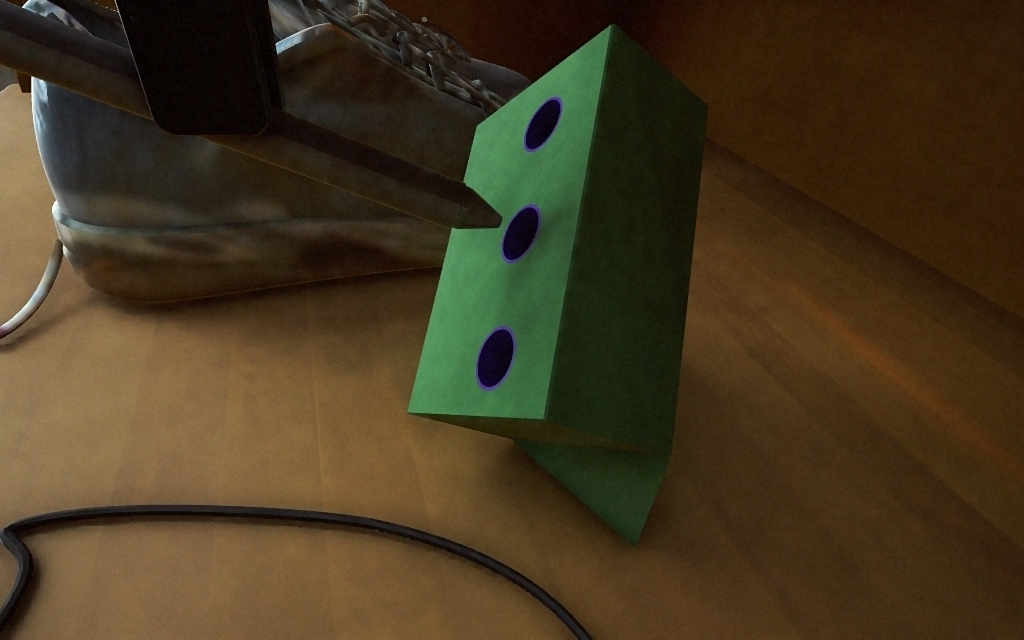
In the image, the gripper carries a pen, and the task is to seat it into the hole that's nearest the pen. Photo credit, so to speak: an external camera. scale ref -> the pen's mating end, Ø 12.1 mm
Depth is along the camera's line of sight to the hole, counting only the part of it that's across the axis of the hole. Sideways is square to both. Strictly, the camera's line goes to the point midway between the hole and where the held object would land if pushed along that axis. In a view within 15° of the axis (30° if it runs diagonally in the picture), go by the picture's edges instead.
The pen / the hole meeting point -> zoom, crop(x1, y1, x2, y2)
crop(350, 80, 630, 360)
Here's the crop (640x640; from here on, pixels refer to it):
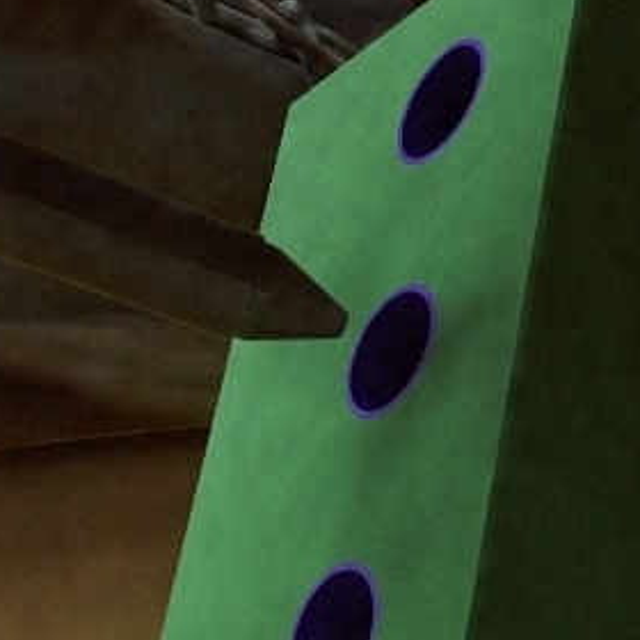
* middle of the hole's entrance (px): (388, 351)
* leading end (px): (346, 326)
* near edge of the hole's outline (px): (418, 366)
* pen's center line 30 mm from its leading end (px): (90, 229)
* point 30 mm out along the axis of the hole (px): (164, 237)
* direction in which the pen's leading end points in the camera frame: [0.91, 0.29, 0.31]
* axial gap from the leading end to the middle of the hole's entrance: 6 mm
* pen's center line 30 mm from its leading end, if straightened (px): (110, 206)
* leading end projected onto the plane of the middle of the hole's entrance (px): (391, 349)

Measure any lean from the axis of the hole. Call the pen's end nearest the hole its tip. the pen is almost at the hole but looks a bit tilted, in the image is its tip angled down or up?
its tip is angled up.

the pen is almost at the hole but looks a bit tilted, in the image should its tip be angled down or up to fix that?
its tip should be angled down.

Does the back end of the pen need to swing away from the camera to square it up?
No

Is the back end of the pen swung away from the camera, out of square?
Yes
